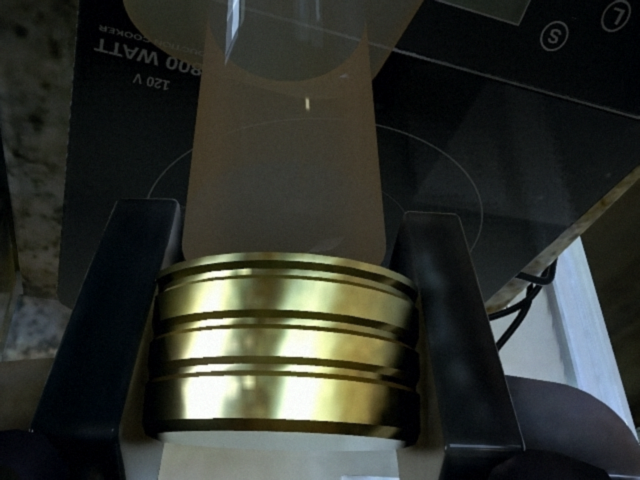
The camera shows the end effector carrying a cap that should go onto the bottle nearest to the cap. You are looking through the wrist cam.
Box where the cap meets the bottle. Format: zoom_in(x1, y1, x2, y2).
zoom_in(110, 110, 480, 480)
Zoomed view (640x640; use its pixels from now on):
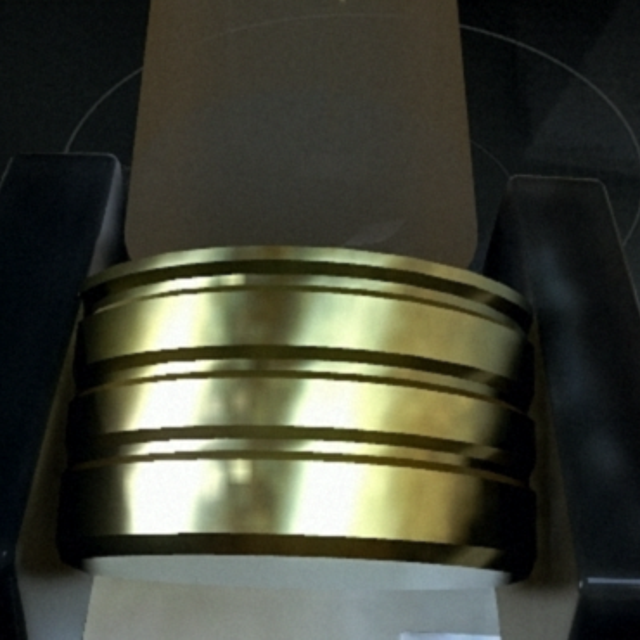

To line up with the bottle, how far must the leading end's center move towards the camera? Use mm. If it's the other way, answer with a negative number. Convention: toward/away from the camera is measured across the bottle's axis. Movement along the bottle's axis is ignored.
-0.5

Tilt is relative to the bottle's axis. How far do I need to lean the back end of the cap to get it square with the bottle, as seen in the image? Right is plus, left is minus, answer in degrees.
2°

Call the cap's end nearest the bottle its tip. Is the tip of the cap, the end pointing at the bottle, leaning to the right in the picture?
Yes

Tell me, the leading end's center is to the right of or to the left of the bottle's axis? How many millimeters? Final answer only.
0.3 mm right

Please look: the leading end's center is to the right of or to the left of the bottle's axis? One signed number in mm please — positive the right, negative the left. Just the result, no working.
0.3

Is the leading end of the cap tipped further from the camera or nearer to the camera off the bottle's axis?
nearer

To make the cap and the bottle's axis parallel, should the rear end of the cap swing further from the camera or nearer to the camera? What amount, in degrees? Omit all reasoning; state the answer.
14 deg nearer

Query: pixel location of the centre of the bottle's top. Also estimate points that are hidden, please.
(301, 245)

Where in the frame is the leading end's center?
(305, 318)

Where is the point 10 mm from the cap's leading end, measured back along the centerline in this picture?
(298, 468)

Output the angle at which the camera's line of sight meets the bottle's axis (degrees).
56

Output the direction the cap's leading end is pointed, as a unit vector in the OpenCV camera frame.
[0.03, -0.94, 0.35]

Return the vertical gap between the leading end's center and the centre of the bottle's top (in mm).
6.3

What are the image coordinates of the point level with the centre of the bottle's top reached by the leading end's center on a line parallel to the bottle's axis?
(306, 241)

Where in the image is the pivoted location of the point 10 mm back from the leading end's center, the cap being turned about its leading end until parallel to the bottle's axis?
(304, 457)
